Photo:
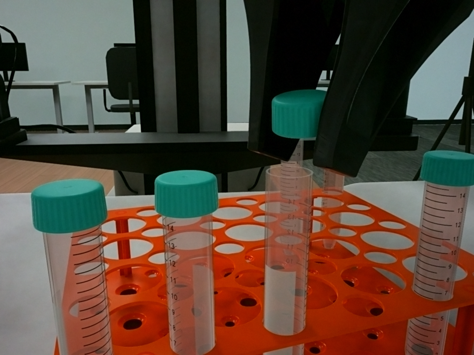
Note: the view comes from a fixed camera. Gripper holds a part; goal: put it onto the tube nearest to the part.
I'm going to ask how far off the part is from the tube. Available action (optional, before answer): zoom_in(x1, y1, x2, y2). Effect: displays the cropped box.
zoom_in(240, 70, 400, 230)
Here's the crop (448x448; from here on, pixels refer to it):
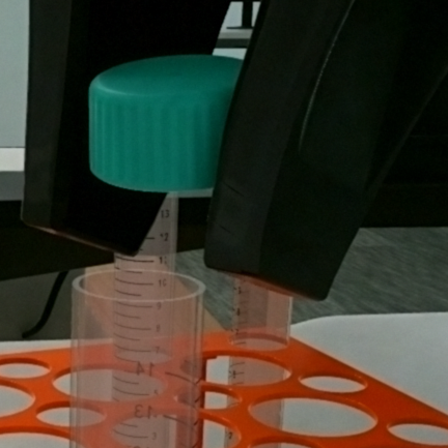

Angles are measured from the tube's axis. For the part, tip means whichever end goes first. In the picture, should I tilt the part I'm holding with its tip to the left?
Yes

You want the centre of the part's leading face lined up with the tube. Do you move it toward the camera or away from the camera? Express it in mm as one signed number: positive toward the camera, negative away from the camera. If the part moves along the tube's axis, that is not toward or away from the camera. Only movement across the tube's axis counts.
-4

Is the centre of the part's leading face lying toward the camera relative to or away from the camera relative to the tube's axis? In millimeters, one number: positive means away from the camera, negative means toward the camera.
-4

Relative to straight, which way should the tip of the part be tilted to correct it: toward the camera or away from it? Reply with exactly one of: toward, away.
toward

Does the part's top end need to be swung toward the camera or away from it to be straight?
The top end needs to be swung away from the camera.

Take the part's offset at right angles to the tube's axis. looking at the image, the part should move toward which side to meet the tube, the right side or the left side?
the left side

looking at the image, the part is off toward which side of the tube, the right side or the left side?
the right side
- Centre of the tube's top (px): (138, 284)
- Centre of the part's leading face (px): (179, 161)
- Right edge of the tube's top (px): (206, 287)
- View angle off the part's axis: 71 degrees
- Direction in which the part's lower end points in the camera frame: [0.10, 0.90, 0.42]
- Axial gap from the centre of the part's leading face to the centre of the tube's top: 16 mm
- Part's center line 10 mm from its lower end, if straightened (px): (182, 76)
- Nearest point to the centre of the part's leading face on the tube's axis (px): (142, 156)
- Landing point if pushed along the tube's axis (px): (173, 293)
